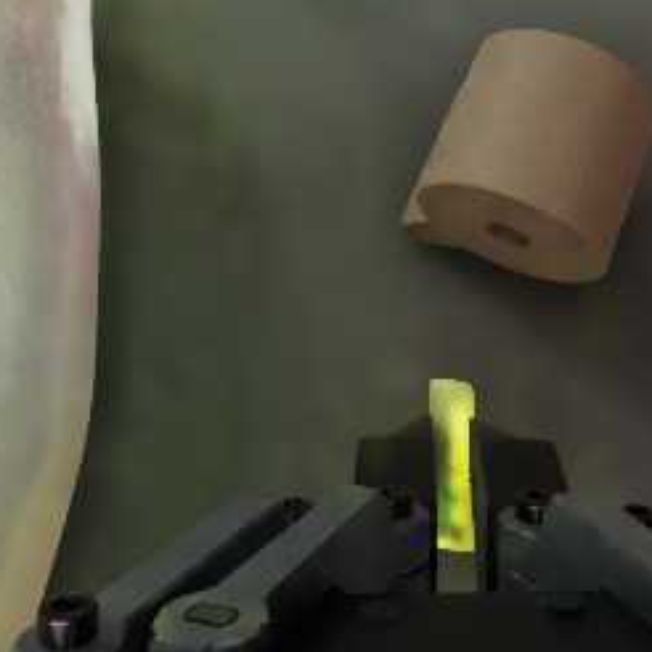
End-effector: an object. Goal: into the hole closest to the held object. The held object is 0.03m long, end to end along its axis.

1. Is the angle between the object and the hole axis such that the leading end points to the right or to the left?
left
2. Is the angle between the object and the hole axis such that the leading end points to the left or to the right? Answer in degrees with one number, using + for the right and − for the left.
-22
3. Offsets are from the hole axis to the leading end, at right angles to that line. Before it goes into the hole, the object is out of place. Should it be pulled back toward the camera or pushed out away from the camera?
Pushed out
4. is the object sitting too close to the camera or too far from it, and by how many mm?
too close to the camera, 3 mm
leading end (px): [450, 379]
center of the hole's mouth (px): [508, 234]
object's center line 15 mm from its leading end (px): [450, 462]
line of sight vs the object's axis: 78°
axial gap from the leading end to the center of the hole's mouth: 32 mm
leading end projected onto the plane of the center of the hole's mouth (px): [508, 229]
